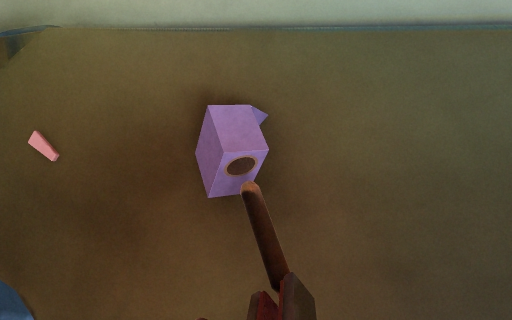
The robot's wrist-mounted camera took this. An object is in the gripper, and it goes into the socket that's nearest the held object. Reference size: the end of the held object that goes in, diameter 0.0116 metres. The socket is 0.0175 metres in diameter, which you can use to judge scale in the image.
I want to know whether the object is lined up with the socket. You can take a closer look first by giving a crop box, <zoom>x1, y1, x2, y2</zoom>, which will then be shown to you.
<zoom>190, 130, 330, 270</zoom>
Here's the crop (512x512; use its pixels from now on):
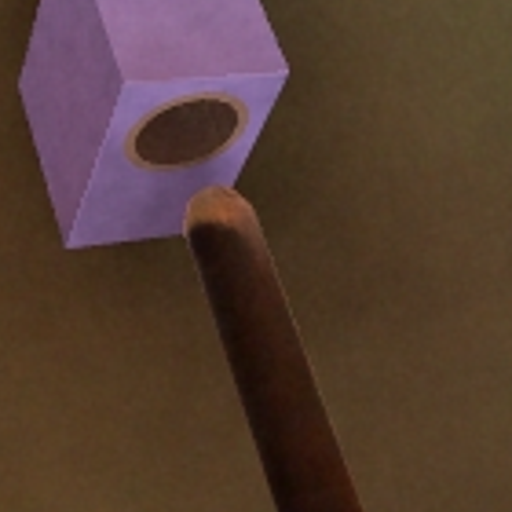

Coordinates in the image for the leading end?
(211, 198)

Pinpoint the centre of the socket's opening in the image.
(187, 133)

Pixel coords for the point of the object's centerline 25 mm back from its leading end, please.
(259, 336)

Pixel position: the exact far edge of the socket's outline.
(196, 159)

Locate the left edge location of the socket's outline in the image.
(135, 151)

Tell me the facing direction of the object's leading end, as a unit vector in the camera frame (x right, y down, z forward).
[-0.30, -0.79, 0.54]

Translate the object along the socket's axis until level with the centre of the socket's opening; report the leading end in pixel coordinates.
(193, 149)

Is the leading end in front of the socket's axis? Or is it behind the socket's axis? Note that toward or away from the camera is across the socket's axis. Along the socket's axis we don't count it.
Behind

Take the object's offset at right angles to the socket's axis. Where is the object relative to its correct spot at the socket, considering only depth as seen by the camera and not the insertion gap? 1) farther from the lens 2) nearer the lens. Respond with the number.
1

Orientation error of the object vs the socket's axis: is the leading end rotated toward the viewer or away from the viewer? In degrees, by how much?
0.2° away

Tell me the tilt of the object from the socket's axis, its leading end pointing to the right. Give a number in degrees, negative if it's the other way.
+0.8
